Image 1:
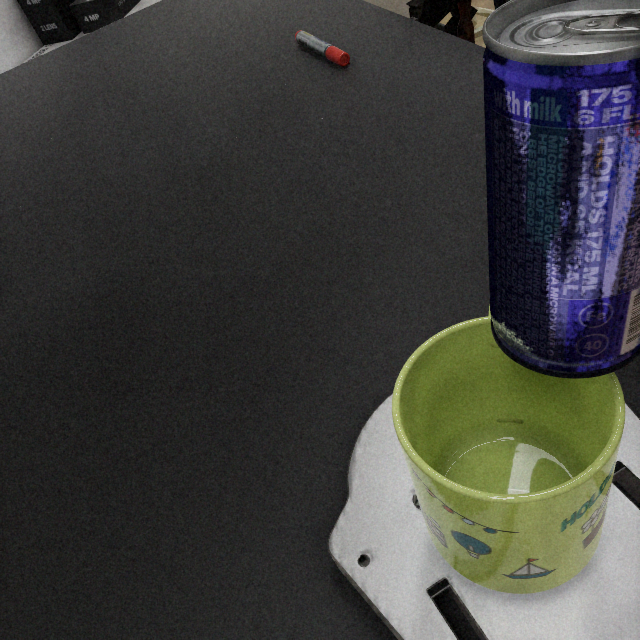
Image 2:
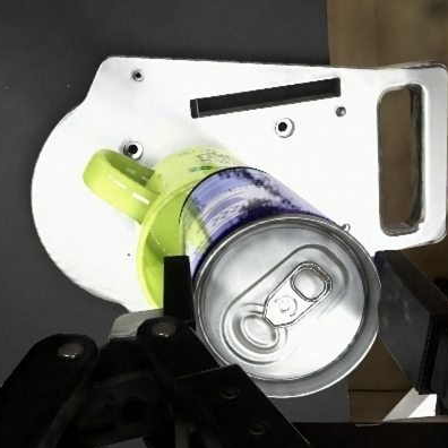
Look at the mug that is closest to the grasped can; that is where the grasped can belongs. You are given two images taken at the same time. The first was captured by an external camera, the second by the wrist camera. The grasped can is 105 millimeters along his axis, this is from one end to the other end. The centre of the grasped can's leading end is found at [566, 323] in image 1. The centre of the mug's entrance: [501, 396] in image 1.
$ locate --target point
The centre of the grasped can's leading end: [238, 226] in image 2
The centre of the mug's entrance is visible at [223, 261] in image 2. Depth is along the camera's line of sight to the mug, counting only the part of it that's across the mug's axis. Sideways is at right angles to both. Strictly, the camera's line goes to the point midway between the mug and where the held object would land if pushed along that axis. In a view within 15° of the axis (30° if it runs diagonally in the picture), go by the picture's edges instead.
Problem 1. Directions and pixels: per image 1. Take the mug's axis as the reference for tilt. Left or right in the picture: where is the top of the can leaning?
Right
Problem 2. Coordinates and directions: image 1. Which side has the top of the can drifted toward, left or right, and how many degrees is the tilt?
Right, 2°
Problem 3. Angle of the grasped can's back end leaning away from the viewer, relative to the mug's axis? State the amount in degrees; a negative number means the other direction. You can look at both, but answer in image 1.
5
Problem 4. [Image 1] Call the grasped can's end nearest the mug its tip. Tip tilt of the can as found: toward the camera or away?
As found, the tip is tilted 5° toward the camera.
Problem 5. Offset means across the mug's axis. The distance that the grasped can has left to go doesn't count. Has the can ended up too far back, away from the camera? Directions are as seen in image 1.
Yes
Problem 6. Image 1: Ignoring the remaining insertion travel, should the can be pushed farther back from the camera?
No.
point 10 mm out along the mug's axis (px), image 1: [500, 381]
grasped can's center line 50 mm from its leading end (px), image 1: [577, 203]
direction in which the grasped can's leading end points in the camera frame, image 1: [0.21, 0.73, 0.66]
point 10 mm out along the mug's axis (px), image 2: [227, 268]
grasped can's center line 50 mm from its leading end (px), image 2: [255, 256]
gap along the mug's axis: 27.5 mm
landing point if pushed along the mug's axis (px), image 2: [227, 209]
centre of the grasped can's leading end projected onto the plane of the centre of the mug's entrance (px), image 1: [564, 371]
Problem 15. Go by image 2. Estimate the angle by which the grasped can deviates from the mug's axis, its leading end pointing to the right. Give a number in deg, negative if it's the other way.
1
